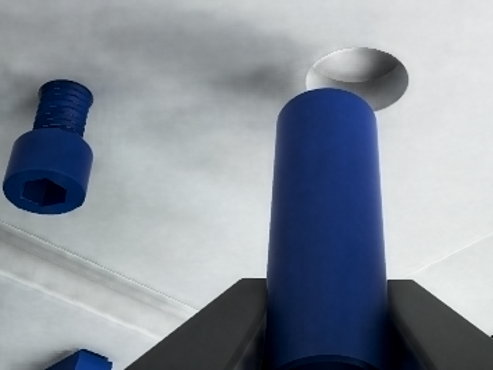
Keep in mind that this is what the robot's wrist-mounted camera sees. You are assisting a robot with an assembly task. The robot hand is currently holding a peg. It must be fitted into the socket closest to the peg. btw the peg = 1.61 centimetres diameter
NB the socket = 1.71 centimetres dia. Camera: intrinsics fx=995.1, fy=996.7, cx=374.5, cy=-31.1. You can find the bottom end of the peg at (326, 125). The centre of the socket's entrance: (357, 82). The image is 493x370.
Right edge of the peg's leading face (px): (377, 123)
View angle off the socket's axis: 50 deg
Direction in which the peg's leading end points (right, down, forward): [-0.04, -0.53, 0.84]

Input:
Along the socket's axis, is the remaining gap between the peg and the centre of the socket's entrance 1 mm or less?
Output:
No
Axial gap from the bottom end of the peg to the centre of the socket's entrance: 11.2 mm
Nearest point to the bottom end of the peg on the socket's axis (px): (359, 135)
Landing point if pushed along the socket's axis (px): (326, 72)

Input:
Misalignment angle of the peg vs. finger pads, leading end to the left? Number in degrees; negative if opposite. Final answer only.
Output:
0

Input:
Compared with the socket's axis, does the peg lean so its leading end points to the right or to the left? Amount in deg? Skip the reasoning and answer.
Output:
0 deg

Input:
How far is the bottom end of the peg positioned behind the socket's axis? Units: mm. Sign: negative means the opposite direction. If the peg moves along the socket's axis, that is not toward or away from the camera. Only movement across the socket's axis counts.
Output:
-2.9

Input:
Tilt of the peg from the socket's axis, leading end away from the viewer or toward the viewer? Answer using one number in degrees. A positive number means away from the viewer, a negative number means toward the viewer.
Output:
+11
